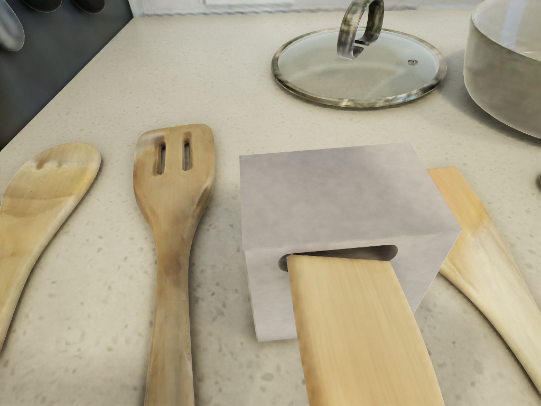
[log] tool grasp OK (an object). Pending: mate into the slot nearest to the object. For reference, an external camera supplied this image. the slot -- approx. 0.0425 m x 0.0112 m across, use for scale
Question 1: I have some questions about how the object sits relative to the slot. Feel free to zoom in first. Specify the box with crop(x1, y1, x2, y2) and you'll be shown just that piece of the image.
crop(160, 146, 420, 406)
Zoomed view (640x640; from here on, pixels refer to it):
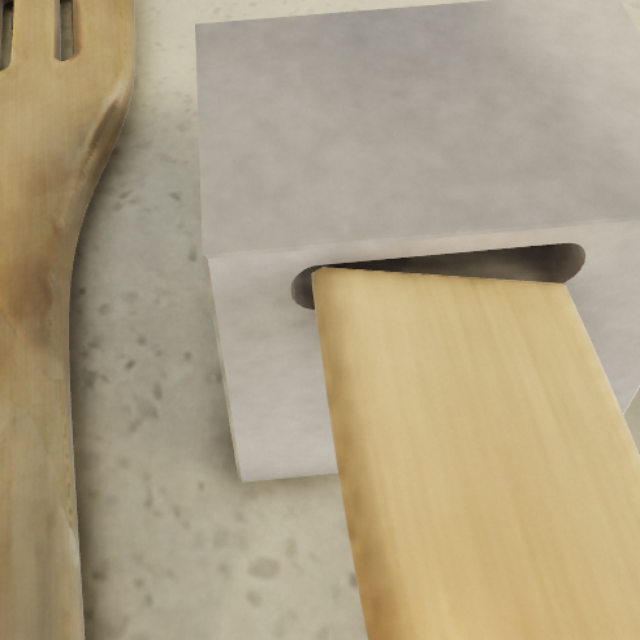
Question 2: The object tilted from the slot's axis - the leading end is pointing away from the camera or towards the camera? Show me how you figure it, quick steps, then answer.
If it were straight, the object would be seen about 58° from end-on
It's seen about 49° from end-on
Its back end leans 58 - 49 = 9° towards the camera, so its leading end points away from the camera
Answer: Away
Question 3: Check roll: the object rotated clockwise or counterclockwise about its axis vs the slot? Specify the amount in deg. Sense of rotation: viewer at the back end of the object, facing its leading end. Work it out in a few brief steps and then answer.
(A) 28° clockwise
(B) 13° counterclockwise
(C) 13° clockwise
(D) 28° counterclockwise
Across its leading end, its midline runs from (311, 272) to (562, 289)
Matched to the slot, that would run from (308, 293) to (570, 269)
So it's rolled about 13° clockwise
Answer: C
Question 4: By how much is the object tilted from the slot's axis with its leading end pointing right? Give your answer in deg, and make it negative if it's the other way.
-2
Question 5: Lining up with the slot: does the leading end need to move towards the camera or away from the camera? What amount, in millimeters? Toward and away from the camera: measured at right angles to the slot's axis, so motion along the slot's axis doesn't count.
0.2 mm towards
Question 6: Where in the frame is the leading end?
(440, 281)
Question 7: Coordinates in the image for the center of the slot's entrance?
(437, 277)
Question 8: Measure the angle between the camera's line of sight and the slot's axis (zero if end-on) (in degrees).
57
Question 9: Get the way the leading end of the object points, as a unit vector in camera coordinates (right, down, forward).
[-0.08, -0.61, 0.79]
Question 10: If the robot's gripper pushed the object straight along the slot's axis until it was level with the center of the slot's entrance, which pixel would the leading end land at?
(439, 277)
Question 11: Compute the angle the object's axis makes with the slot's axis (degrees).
9
